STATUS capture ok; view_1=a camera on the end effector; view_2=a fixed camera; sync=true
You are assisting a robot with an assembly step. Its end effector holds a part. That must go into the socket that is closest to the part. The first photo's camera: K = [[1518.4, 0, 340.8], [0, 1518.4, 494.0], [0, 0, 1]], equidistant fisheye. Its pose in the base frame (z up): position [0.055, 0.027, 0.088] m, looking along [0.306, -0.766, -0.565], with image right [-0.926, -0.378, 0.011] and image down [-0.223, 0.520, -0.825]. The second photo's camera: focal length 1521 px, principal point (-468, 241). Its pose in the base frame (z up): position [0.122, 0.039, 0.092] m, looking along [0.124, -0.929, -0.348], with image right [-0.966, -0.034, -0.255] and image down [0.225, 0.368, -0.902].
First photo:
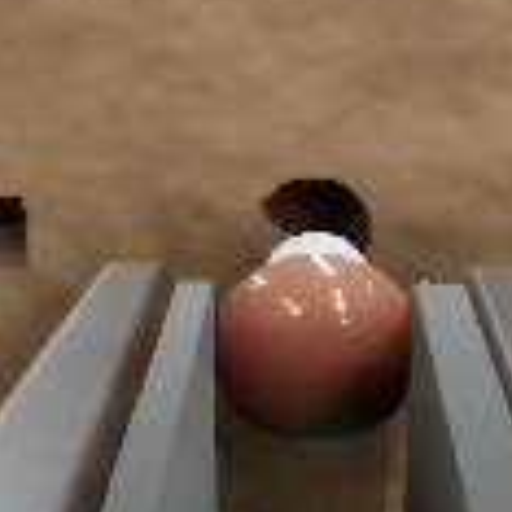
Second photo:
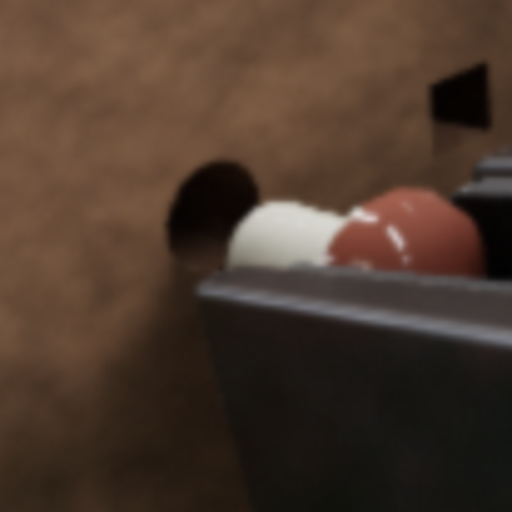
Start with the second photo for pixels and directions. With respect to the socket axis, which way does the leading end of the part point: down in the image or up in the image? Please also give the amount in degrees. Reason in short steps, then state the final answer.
Leading end at (269, 251)
10 mm back along its center line: (402, 295)
If it were straight, that would be at (402, 295)
The difference has a component of 0.1 px up in the image
At about 17.18 px/mm, that's 0.1 / 17.18 = 0.0 mm
Its rear end leans asin(0.0 / 10) = 0° that way
Answer: 0°
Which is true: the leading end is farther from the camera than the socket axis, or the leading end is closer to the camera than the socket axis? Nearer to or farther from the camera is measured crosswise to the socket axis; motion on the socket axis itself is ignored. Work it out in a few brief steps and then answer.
The second photo: leading end at (269, 251), socket at (213, 216)
The first photo: leading end at (316, 280), socket at (312, 231)
Let g be the gap along the axis, d the offset away from the second photo's camera, and s the offset downward in the second photo
s ≈ 1.1 mm
In the second photo it looks 3.9 mm out along the axis: 0.72 g + 0.69 d = 3.9
In the first photo it looks 0.3 mm across the axis (right is positive): 0.83 d - 0.56 s = 0.3
Solving: g = 4.4 mm, d = 1.1 mm
Answer: Farther
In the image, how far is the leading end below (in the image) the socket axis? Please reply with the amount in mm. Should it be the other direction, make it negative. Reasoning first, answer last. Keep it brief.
Leading end at (269, 251), socket at (213, 216)
Gap along the axis ≈ 4.3 mm
Pushed straight in, it lands at (219, 235)
Its miss has a component of 16.2 px down in the image
Scale that way ≈ 15.04 px/mm
Offset = 16.2 / 15.04 = 1.1 mm
Answer: 1.1
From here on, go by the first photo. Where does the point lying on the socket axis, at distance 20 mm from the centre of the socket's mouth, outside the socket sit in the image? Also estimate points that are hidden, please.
(309, 383)
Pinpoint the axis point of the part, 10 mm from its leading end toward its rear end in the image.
(316, 357)
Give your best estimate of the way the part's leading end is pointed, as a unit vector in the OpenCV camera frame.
[-0.01, -0.57, 0.82]
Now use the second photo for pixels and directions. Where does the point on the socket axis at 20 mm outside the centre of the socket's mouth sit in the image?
(486, 302)
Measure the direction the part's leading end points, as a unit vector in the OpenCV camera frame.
[-0.35, -0.25, 0.90]
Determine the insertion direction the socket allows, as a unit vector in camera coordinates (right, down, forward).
[-0.34, -0.25, 0.91]
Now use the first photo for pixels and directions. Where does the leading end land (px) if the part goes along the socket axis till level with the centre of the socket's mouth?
(317, 252)
